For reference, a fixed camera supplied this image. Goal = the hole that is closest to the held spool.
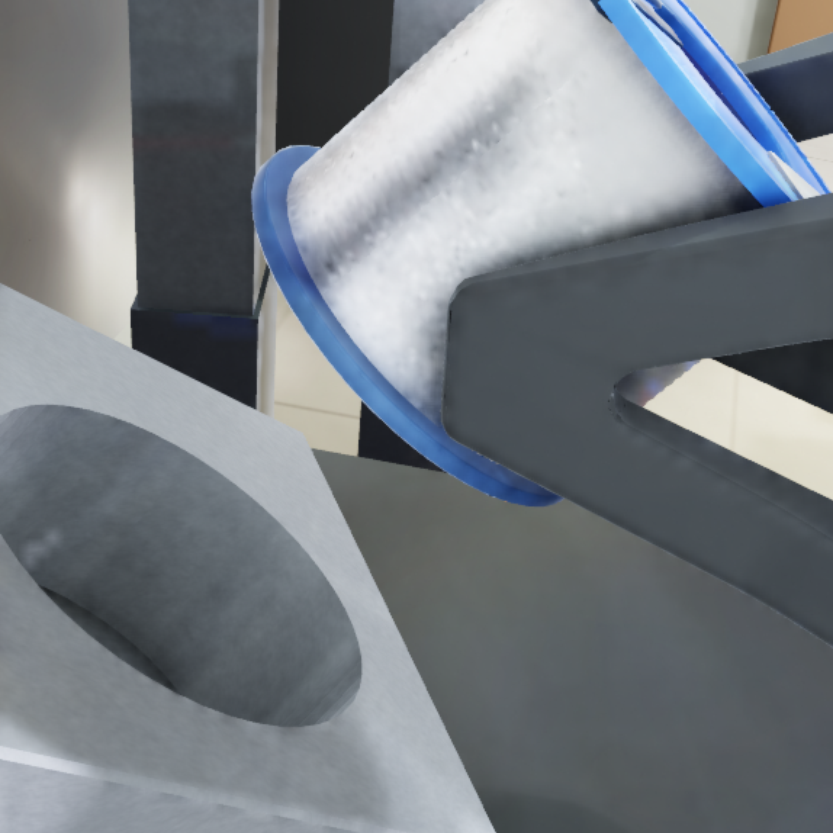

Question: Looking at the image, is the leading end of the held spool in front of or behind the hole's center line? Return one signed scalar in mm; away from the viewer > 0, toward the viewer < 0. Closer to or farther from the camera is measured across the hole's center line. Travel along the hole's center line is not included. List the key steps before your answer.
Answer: Leading end at [427, 328], hole at [187, 558]
Gap along the axis ≈ 38.2 mm
Pushed straight in, it lands at [192, 578]
Its miss has a component of 12.8 px toward the viewer
Scale that way ≈ 4.23 px/mm
Offset = 12.8 / 4.23 = 3.0 mm
=> -3.0

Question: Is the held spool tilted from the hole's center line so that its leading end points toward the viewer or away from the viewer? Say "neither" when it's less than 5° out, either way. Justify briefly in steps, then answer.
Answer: If it were straight, the held spool would be seen about 78° from end-on
It's seen about 68° from end-on
Its back end leans 78 - 68 = 10° toward the viewer, so its leading end points away from the viewer
=> Away

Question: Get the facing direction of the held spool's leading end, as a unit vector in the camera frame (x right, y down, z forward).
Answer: [-0.77, 0.60, 0.21]

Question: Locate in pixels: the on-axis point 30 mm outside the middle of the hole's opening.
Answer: [368, 366]

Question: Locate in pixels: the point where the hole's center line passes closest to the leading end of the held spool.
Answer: [418, 312]

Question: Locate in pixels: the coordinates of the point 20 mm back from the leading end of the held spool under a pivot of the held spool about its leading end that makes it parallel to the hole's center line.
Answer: [553, 194]
